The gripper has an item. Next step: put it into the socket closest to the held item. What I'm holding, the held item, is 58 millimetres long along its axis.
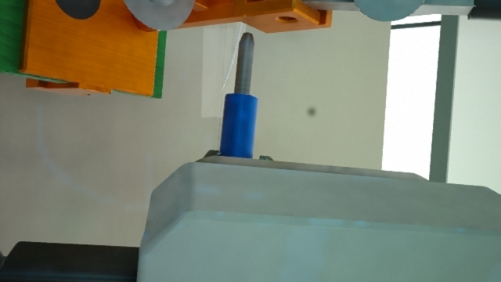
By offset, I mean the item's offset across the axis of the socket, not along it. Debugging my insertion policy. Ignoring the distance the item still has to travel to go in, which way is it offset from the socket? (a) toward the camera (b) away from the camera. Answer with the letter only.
b
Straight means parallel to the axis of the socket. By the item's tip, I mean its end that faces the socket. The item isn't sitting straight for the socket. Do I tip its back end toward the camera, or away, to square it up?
Away
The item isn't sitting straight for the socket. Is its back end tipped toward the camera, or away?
Toward
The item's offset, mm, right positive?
-13.8 mm
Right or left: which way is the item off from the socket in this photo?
It's off to the left.
